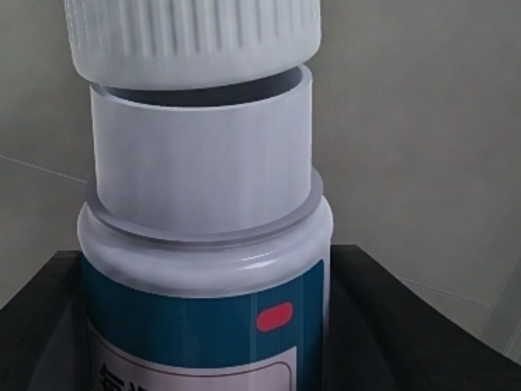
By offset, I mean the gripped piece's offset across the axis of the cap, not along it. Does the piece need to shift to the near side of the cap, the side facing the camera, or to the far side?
far
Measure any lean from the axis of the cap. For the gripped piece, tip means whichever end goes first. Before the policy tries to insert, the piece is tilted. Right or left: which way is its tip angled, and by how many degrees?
Right, 4 degrees
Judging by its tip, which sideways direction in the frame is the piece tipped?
Right
